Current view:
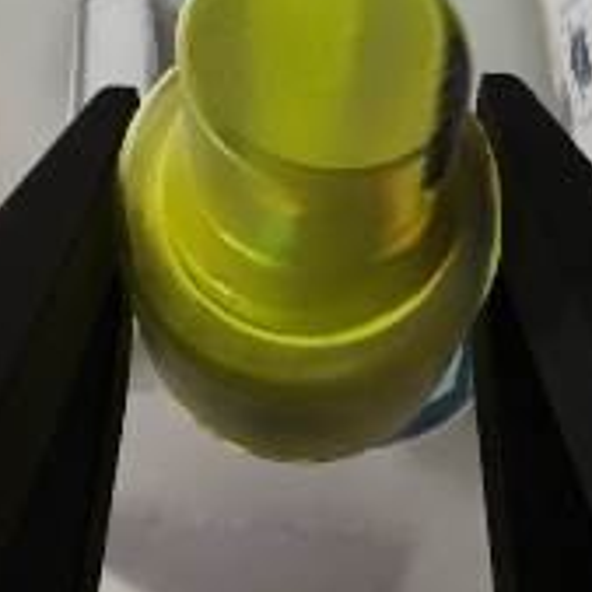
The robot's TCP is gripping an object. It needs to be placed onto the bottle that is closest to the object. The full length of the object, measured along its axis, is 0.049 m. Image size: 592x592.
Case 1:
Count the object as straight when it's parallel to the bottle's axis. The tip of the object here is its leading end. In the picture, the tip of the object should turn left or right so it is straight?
right

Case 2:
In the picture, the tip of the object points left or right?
left

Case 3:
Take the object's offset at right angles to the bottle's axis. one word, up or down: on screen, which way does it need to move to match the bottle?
down

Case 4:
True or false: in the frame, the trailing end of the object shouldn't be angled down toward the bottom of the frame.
False

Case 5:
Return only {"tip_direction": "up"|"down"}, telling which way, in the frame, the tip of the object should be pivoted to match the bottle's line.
{"tip_direction": "up"}

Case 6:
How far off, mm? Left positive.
8.0 mm

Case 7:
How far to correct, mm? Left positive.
-8.0 mm
